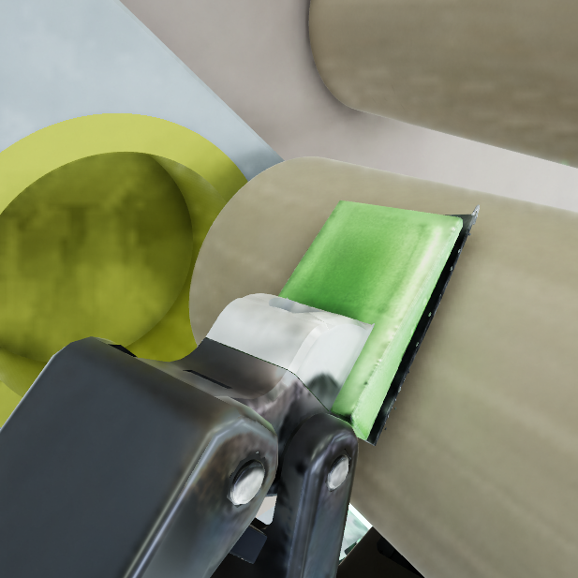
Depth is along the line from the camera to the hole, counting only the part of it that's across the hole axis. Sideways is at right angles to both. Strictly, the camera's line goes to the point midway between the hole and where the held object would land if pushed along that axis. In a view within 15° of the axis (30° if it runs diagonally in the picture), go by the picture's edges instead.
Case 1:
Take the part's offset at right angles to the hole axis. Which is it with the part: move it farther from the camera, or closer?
Move it closer to the camera, 29.9 mm.
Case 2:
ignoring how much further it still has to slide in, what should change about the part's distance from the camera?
make it closer
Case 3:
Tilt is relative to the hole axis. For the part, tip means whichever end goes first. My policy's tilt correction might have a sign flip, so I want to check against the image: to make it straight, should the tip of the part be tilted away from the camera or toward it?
The tip should be tilted away from the camera.
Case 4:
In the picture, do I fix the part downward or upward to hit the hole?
Fix it downward in the picture.
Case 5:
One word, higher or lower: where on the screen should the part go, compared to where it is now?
lower
